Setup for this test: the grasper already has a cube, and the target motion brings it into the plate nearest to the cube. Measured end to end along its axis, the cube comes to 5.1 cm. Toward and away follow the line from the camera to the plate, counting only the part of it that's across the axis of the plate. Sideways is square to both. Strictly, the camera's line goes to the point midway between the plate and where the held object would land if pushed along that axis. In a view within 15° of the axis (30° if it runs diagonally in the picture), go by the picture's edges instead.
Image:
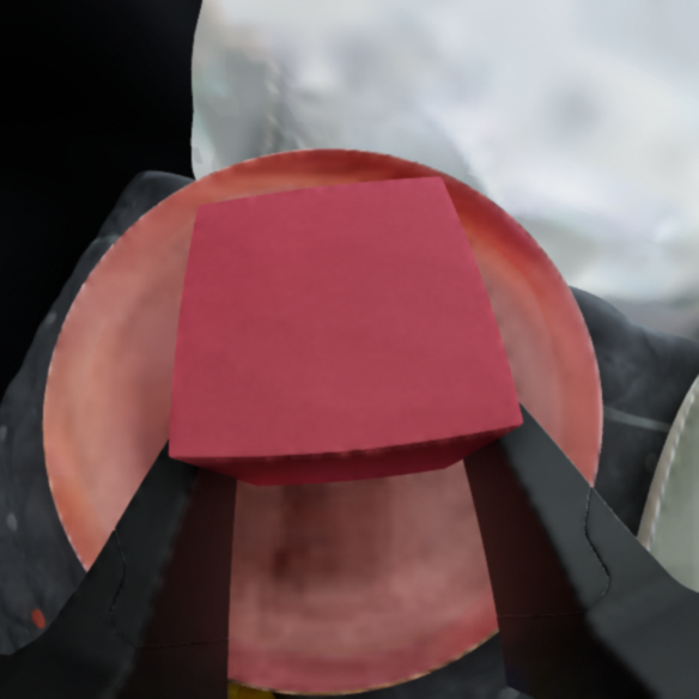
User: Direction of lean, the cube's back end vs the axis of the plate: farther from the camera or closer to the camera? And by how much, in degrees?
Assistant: 4 deg farther
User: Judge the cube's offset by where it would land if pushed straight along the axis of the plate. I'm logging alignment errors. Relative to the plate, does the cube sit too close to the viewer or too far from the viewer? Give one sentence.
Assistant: It sits too close to the viewer.
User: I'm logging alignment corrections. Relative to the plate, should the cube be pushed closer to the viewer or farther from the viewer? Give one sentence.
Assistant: It should be pushed farther from the viewer.
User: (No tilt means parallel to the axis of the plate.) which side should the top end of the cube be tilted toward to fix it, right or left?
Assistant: left
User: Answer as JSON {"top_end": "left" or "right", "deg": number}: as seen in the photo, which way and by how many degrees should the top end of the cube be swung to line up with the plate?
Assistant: {"top_end": "left", "deg": 2}
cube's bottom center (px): [343, 391]
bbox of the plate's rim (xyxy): [46, 150, 598, 690]
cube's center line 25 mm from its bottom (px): [338, 356]
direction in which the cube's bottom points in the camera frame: [0.11, 0.49, 0.87]
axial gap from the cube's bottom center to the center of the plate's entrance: 3 mm
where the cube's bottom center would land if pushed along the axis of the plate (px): [343, 394]
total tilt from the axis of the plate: 4 deg
